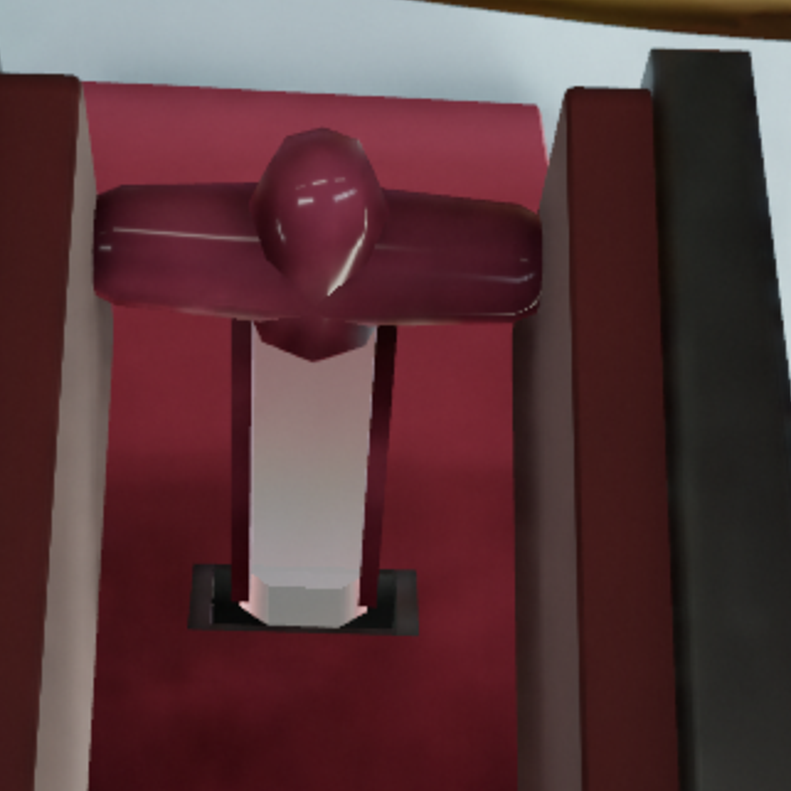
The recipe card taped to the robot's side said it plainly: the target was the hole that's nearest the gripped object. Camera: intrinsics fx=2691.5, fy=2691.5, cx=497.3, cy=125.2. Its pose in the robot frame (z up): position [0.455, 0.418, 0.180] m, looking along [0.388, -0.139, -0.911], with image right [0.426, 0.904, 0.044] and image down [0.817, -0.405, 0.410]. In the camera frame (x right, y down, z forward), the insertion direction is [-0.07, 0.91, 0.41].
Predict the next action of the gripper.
Tilt the gripped object's rear end 25° away from the viewer, pivoting on its leading end. Shift the gripped object 3 mm away from the viewer. Then guide it straight in.
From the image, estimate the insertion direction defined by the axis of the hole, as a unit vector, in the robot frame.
[0.87, -0.49, 0.00]
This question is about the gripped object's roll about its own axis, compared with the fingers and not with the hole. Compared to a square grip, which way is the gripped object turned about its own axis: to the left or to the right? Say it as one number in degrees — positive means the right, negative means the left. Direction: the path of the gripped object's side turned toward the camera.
-2
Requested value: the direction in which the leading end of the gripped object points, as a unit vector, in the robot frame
[0.80, -0.44, -0.42]
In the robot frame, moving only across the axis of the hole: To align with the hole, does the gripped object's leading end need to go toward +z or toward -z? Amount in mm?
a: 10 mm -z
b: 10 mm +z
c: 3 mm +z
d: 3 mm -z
d
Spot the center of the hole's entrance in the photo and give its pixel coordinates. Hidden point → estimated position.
(304, 599)
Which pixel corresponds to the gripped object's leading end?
(304, 606)
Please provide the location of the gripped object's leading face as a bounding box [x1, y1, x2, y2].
[240, 585, 366, 628]
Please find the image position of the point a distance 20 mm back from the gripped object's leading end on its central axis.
(314, 341)
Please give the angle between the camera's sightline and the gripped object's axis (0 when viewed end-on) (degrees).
31
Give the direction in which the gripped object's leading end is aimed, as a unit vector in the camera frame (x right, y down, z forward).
[-0.07, 0.66, 0.75]
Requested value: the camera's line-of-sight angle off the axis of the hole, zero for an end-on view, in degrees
56
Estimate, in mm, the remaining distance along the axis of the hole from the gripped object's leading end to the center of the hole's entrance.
2 mm
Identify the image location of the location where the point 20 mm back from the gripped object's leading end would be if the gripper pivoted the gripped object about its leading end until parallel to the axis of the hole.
(323, 207)
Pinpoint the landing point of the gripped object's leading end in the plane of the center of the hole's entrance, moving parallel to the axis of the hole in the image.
(302, 639)
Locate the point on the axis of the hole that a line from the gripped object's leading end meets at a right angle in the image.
(306, 567)
